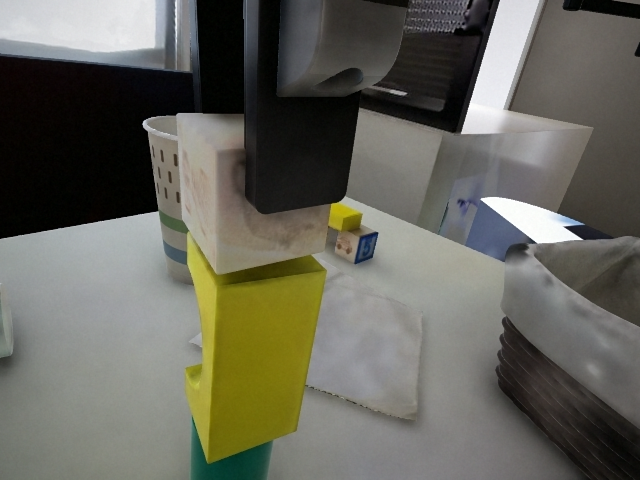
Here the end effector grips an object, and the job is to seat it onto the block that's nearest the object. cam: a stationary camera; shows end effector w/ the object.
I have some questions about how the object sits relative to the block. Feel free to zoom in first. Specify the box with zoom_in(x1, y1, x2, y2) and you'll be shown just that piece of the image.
zoom_in(140, 120, 400, 380)
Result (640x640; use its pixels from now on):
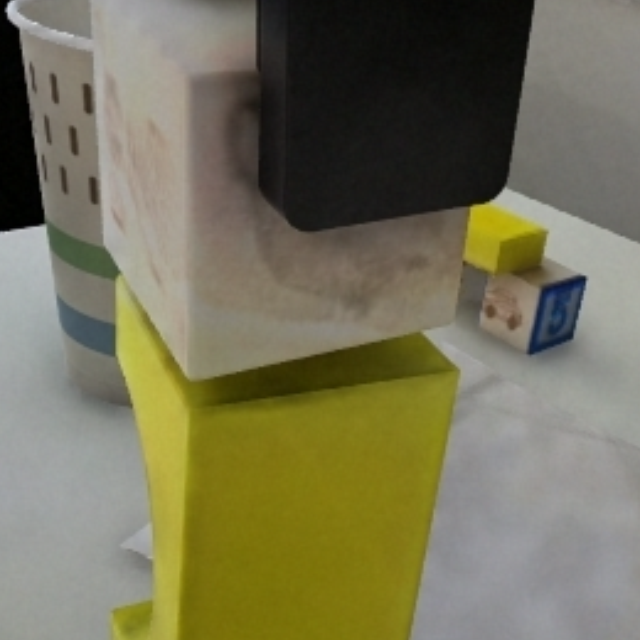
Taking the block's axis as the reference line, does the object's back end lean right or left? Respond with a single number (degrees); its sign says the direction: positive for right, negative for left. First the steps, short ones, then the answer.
Leading end at (274, 285)
10 mm back along its center line: (278, 199)
If it were straight, that would be at (282, 197)
The difference has a component of 4.1 px left
At about 9.94 px/mm, that's 4.1 / 9.94 = 0.4 mm
Its back end leans asin(0.4 / 10) = 2° that way, so its leading end points right
Answer: -2
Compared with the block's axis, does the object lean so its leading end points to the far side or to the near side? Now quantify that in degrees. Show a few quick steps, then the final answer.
If it were straight, the object would be seen about 65° from end-on
It's seen about 60° from end-on
Its back end leans 65 - 60 = 5° to the near side, so its leading end points to the far side
Answer: far side, 5°
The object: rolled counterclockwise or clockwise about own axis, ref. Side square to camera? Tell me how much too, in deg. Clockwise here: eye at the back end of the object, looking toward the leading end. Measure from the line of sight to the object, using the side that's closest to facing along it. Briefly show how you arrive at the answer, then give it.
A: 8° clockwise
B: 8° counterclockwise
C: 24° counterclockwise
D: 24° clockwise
Across its leading end, its midline runs from (140, 308) to (390, 264)
Square to the camera, that would run from (136, 279) to (405, 290)
So it's rolled about 24° counterclockwise
Answer: C
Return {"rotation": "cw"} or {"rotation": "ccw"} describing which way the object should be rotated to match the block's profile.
{"rotation": "cw"}
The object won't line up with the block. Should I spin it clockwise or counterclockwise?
Spin it 3° clockwise.
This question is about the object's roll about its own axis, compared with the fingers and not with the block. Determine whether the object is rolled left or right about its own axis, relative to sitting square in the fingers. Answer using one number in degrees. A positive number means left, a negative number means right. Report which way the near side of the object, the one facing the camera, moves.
0
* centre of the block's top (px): (283, 320)
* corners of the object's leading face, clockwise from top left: (102, 245), (335, 213), (456, 326), (189, 386)
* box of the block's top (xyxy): [113, 257, 465, 410]
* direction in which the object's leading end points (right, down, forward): [-0.12, 0.86, 0.49]
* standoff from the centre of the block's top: 4.6 mm
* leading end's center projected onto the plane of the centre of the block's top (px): (270, 323)
